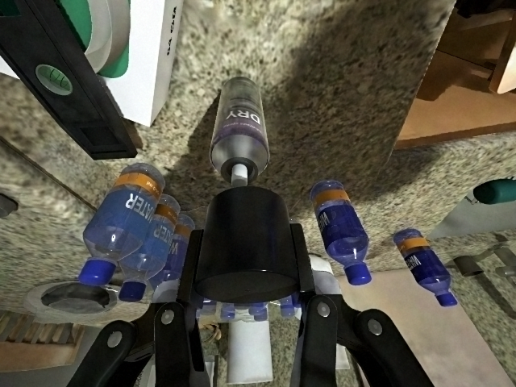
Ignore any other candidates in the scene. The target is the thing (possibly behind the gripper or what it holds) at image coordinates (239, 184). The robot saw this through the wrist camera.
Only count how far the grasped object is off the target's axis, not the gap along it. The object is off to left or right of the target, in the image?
Right
